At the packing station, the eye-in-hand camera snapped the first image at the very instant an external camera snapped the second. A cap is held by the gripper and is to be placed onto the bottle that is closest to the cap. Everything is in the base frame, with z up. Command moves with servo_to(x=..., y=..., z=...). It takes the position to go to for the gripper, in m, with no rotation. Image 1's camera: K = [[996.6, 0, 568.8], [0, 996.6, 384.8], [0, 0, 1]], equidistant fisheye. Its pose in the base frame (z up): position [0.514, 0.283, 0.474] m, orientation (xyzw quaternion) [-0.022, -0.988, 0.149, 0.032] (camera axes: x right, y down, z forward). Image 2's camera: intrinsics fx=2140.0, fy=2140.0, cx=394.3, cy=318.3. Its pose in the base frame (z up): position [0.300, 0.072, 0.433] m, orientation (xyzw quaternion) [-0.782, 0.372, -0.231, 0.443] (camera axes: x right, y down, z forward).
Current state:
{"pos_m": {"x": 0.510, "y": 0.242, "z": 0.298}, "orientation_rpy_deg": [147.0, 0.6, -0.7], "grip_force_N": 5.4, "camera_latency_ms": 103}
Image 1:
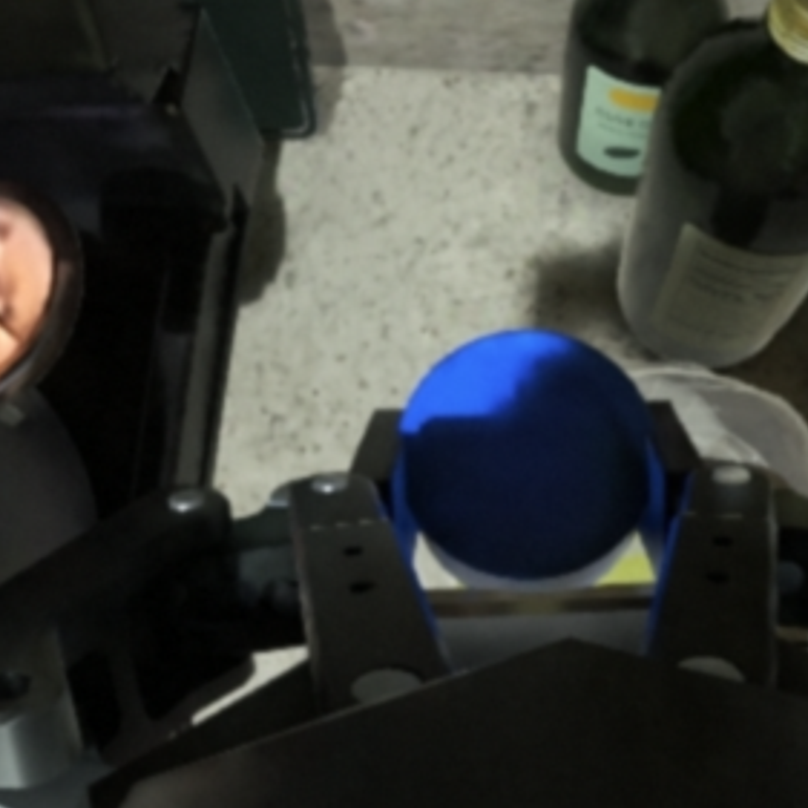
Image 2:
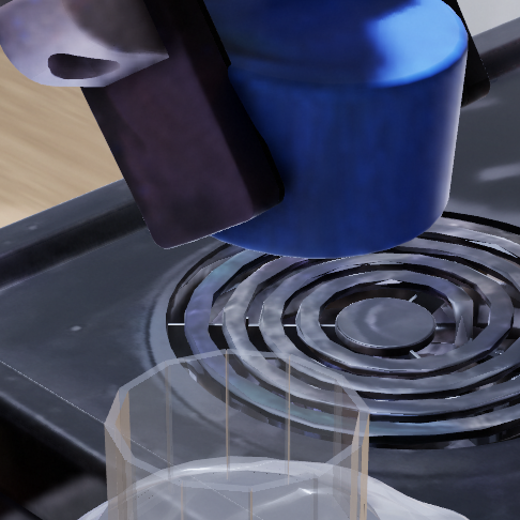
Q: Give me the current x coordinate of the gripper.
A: 0.510

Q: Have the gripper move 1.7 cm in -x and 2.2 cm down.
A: servo_to(x=0.493, y=0.242, z=0.276)

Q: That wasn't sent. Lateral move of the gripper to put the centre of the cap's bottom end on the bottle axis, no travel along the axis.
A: servo_to(x=0.484, y=0.232, z=0.298)
